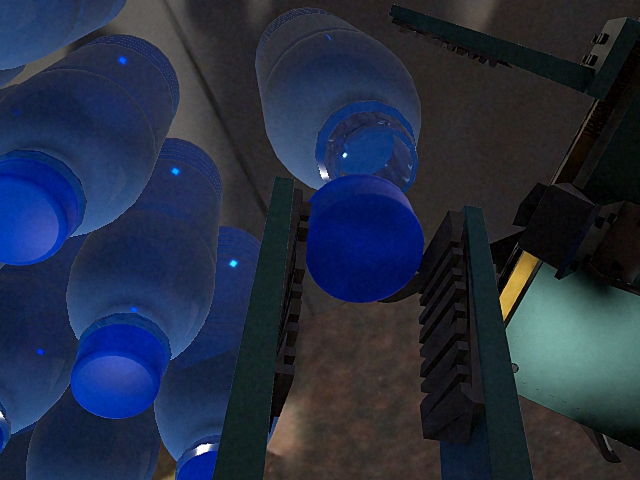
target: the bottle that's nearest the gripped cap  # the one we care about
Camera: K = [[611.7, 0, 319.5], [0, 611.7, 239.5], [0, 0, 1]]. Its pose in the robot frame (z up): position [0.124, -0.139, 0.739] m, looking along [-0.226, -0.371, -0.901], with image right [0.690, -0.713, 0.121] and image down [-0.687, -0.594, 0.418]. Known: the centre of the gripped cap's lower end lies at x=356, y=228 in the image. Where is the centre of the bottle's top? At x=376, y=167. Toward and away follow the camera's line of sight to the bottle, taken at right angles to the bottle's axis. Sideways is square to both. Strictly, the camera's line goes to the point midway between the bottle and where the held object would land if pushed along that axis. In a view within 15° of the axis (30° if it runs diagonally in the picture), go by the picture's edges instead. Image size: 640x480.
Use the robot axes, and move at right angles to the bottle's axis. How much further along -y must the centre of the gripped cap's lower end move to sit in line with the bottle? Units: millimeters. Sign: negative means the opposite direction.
+2.2

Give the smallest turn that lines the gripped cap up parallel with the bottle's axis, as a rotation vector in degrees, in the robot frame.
[0, 1, 0]

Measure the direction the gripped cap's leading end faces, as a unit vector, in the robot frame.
[0.02, 0.00, -1.00]

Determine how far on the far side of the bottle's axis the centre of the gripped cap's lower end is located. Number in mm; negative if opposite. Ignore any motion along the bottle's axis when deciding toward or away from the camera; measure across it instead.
+1.7

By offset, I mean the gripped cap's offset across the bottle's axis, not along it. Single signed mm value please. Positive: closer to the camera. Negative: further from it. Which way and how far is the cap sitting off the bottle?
-1.7

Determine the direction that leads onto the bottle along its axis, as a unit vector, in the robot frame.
[0.00, 0.00, -1.00]
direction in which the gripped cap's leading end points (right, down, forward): [-0.11, -0.44, 0.89]
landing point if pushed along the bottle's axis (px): x=341, y=193
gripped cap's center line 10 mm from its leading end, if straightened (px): x=364, y=245
